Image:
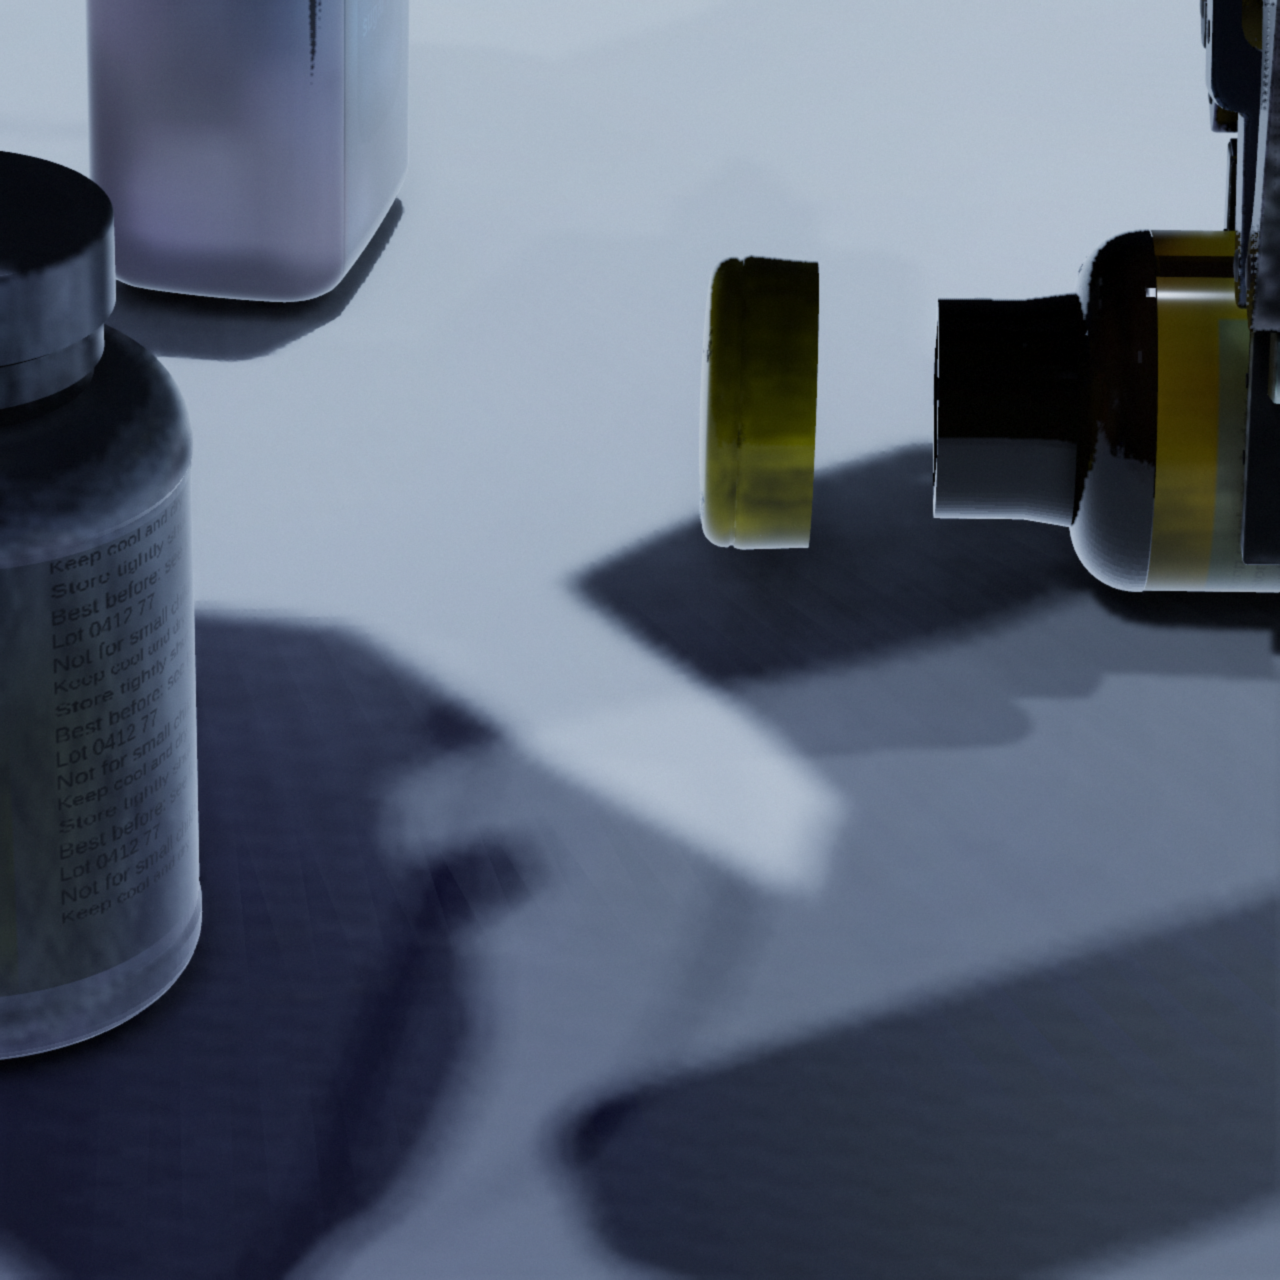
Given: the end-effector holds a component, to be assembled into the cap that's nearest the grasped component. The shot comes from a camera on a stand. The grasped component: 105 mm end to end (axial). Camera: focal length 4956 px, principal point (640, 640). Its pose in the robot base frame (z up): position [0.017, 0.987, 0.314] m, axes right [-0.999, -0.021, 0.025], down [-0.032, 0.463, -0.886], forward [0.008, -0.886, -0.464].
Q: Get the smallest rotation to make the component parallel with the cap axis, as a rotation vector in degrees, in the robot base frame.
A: [0, -2, 1]
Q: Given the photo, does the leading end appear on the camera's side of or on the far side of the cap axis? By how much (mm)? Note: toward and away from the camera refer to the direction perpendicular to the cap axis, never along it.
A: Hard to tell from this view: probably between 14 mm to the camera's side and 8 mm to the far side. I'd look again from closer, or from another side.
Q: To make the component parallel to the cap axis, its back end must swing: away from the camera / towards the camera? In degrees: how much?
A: away, 1.7°
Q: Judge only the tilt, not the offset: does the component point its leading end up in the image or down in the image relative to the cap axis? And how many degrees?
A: down, 1.1°
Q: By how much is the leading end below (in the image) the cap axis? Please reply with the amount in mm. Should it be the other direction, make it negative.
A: 0
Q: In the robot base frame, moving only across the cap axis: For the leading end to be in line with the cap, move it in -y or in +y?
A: +y
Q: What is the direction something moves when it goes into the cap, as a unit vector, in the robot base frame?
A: [1.00, 0.00, 0.00]
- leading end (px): (935, 407)
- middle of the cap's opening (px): (812, 404)
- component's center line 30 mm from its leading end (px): (1153, 410)
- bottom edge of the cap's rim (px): (807, 538)
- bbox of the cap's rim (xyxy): [806, 270, 818, 536]
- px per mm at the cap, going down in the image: 7.2
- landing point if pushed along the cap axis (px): (812, 403)
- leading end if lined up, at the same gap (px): (936, 408)
